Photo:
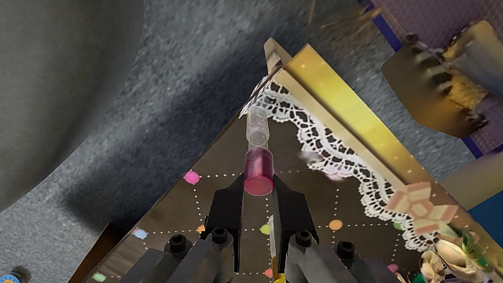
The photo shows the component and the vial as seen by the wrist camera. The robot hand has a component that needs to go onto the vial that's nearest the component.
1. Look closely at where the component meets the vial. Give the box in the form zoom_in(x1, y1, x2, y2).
zoom_in(210, 120, 310, 220)
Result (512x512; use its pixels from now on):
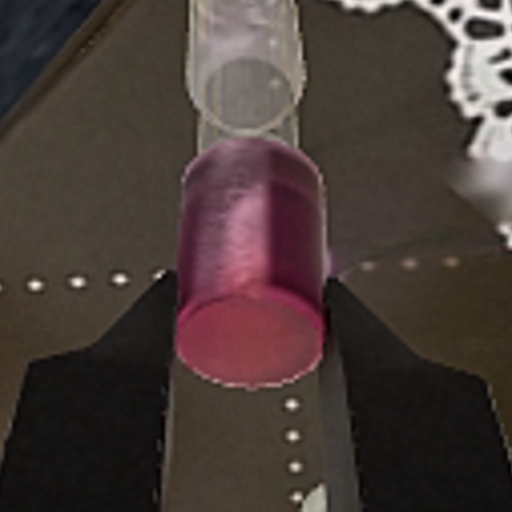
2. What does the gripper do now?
Swing the component's back end 2 degrees right and 15 degrees towards the camera, pivoting on its leading end. Then slide it straight on.
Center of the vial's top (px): [249, 175]
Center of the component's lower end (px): [252, 189]
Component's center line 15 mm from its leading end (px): [250, 284]
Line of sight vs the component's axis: 44 degrees
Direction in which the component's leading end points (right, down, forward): [0.04, -0.66, 0.75]
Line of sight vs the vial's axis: 29 degrees
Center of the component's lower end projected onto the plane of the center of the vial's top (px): [252, 176]
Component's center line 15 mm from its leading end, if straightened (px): [254, 257]
